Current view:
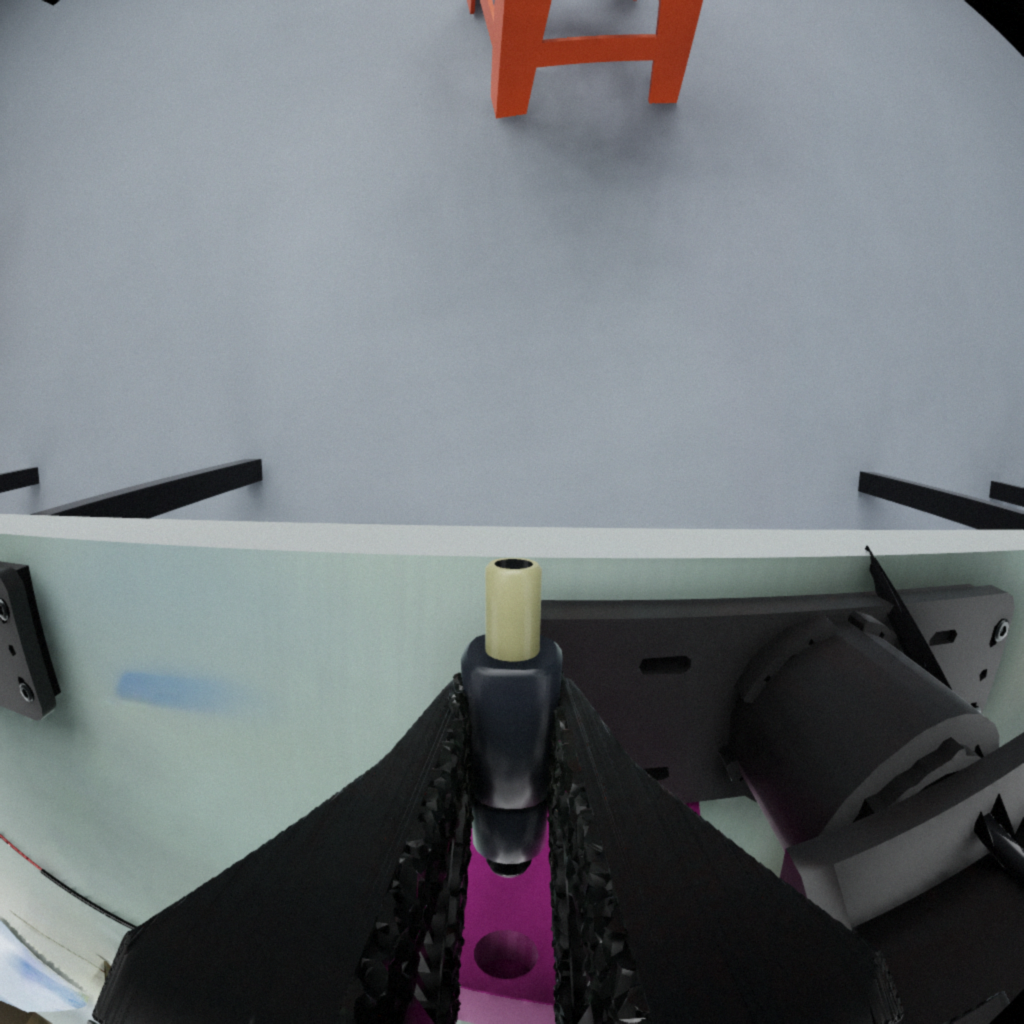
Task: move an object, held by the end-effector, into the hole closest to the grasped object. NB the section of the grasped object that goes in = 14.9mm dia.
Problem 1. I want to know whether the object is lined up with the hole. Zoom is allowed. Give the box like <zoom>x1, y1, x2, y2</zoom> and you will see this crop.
<zoom>340, 634, 730, 1024</zoom>
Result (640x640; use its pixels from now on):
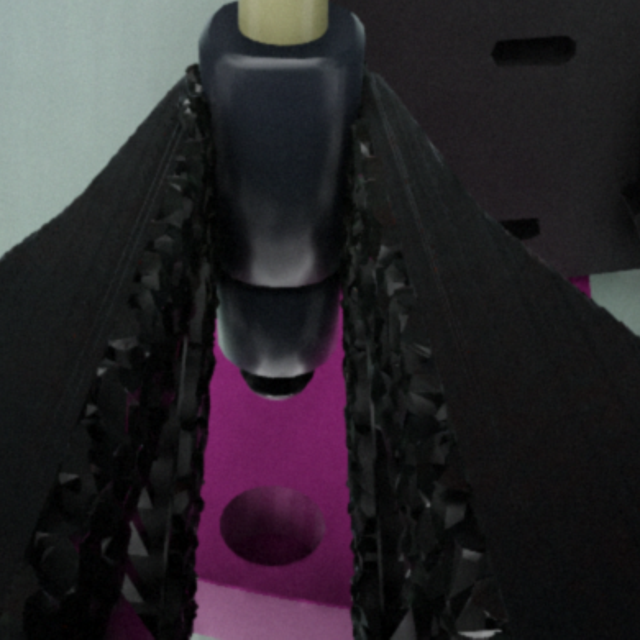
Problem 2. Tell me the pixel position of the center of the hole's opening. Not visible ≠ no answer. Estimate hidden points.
x=272, y=524
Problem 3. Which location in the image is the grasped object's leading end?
x=277, y=379
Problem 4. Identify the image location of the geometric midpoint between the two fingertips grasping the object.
x=282, y=106
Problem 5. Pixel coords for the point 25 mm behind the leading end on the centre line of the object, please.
x=279, y=238
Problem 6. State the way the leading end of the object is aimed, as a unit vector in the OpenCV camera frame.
[-0.01, 0.99, 0.17]
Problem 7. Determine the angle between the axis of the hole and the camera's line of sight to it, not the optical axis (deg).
30.2°
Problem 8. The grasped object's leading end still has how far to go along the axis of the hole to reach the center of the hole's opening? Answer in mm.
35.0 mm
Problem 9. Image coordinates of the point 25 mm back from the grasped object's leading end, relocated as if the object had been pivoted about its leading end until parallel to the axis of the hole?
x=282, y=242
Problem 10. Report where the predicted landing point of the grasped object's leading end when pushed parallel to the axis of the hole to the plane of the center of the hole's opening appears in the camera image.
x=272, y=509
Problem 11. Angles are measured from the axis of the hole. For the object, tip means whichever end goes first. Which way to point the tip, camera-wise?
Away from the camera.
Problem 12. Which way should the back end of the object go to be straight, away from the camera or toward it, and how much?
Toward the camera, 1.7 degrees.
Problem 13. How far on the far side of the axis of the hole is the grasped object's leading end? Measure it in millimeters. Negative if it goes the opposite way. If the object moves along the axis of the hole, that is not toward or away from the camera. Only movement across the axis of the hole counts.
3.0
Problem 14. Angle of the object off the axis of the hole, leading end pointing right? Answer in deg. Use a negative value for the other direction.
0.8
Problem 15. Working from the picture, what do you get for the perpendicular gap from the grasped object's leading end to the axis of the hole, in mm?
3.0 mm
